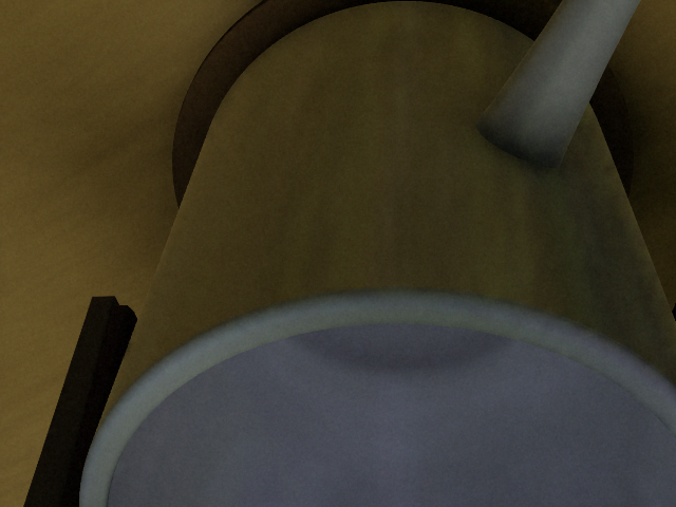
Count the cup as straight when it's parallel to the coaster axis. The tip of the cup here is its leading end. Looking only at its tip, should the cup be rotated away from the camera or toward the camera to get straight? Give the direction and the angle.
Toward the camera, 6°

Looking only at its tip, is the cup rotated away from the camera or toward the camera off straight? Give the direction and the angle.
Away from the camera, 6°

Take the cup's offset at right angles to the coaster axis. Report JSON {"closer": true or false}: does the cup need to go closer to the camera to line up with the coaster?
{"closer": false}

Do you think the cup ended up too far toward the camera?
Yes
